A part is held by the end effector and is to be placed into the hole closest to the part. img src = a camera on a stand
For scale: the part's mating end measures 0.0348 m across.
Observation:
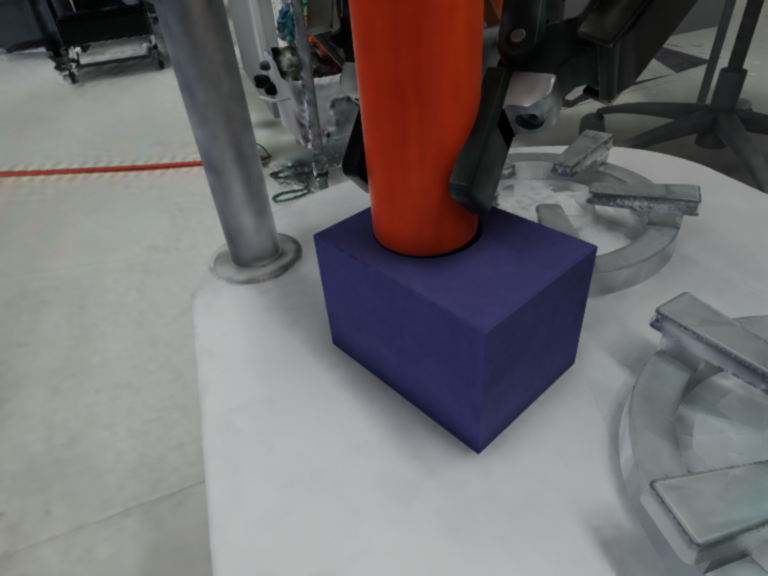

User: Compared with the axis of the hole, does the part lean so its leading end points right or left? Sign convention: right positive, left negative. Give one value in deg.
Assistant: 0
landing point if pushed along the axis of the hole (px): (425,231)
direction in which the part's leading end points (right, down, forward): [0.08, 0.79, 0.60]
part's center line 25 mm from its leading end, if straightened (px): (422,159)
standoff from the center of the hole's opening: 1 mm
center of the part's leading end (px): (425,229)
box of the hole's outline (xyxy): [372, 201, 482, 258]
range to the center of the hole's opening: 18.1 cm
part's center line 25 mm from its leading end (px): (422,159)
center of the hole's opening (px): (427,227)
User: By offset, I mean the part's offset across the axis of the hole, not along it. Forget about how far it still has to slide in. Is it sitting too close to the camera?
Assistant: Yes
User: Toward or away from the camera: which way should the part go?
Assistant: Away from the camera
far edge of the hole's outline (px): (426,201)
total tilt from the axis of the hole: 0°
